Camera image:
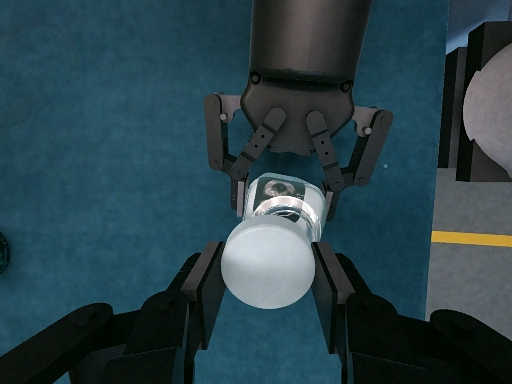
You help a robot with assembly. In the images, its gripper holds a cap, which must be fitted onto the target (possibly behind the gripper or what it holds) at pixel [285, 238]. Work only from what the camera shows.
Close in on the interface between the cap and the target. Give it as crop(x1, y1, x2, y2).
crop(210, 170, 360, 320)
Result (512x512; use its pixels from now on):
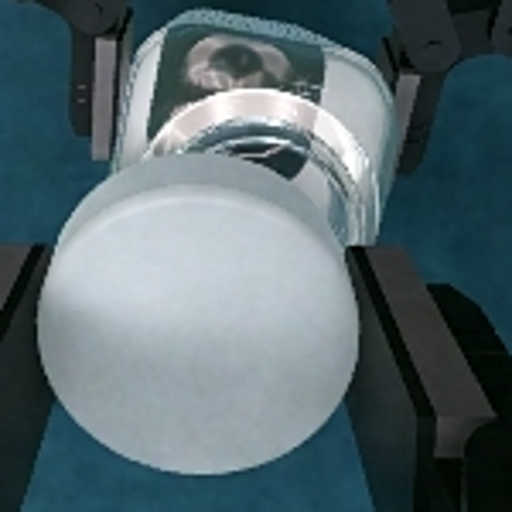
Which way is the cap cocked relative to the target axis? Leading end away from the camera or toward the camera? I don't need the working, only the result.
Toward
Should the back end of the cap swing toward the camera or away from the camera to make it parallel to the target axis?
Toward
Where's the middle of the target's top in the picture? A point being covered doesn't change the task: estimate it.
x=257, y=234
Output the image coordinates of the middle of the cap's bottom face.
x=197, y=291
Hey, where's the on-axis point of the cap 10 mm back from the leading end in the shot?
x=196, y=333
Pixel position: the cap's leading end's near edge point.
x=186, y=151
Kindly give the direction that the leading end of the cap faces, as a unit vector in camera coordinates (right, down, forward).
[0.06, -0.25, 0.97]
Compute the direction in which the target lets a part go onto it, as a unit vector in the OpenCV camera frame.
[0.07, -0.10, 0.99]
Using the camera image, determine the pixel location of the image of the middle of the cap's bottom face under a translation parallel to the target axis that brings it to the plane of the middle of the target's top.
x=200, y=233
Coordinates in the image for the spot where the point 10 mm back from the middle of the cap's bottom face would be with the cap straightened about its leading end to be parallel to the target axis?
x=196, y=321
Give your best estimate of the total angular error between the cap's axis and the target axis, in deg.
9 degrees
